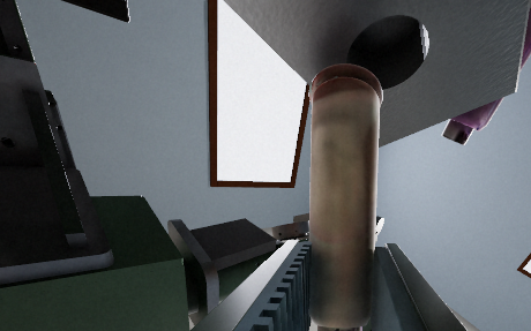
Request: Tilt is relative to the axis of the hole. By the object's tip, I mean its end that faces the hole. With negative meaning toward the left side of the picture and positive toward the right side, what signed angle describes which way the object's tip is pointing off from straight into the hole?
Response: +9°
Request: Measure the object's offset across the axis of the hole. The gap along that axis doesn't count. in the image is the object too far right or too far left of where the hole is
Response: too far left
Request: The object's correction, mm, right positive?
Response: 14 mm
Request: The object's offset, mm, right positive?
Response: -14 mm
